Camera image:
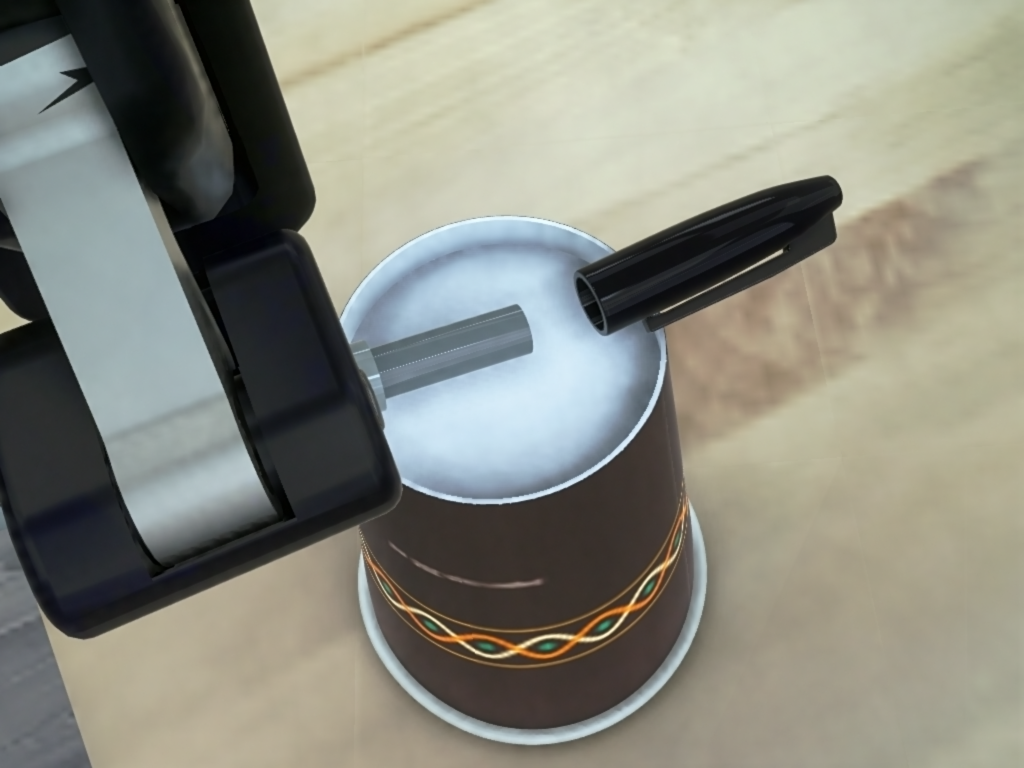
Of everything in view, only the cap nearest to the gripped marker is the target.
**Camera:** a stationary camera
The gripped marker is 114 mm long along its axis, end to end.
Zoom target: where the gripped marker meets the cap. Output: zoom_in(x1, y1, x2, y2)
zoom_in(290, 160, 670, 540)
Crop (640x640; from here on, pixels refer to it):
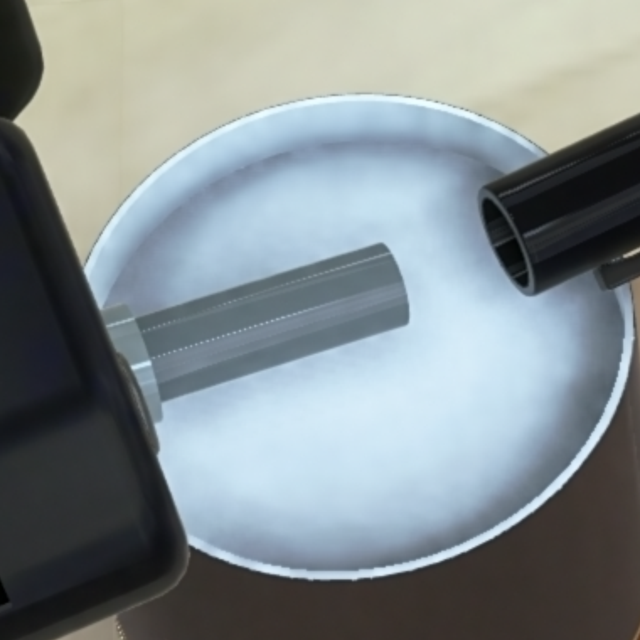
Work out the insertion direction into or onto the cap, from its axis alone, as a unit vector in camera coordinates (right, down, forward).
[0.89, -0.42, 0.17]
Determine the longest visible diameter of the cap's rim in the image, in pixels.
99 px
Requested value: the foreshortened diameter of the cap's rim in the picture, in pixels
25 px
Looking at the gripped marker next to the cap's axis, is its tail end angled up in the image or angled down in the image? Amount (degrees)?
Up, 7°
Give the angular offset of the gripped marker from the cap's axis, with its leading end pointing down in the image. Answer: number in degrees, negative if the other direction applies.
7
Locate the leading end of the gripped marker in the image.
[392, 284]
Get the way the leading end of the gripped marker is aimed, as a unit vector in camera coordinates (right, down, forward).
[0.92, -0.30, 0.24]
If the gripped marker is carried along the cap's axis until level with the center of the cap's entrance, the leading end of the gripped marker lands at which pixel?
[507, 230]
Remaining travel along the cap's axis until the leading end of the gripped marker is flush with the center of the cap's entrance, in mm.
13.4 mm
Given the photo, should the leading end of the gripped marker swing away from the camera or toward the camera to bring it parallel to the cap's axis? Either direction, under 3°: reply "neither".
Toward
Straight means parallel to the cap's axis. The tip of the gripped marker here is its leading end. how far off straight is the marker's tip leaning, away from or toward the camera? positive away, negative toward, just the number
+4°
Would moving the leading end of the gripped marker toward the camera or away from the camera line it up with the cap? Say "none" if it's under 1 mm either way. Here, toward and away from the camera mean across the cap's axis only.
Away
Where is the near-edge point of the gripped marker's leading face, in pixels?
[403, 279]
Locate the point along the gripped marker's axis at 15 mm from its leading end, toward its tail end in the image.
[254, 327]
